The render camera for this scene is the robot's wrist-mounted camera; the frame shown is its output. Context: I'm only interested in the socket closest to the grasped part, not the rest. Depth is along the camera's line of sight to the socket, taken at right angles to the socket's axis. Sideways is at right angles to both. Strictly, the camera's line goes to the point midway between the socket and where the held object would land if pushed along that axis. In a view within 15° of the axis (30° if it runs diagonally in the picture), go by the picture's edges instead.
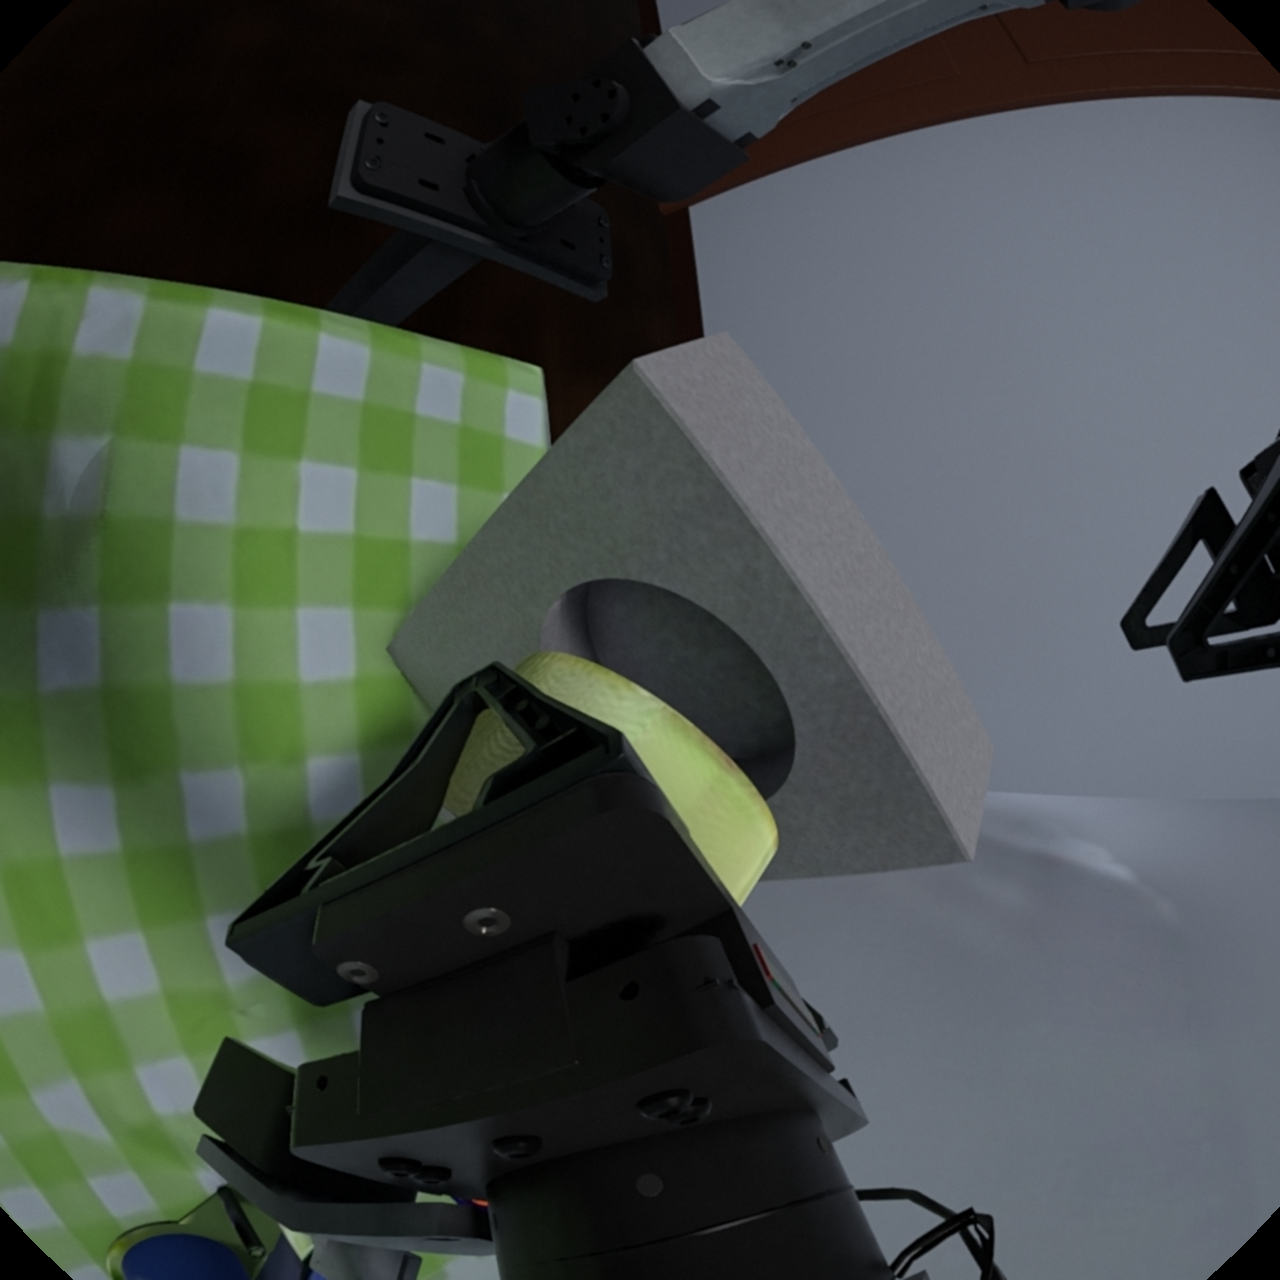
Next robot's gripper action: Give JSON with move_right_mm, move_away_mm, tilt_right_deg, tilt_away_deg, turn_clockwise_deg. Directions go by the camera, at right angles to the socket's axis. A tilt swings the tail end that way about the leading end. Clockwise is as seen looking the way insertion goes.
{"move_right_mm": -6.6, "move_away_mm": 4.2, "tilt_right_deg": 0, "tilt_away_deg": -13, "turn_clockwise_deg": 0}
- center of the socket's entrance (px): (656, 708)
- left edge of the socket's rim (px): (544, 619)
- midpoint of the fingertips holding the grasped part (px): (567, 797)
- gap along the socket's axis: 22 mm
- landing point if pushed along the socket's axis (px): (679, 715)
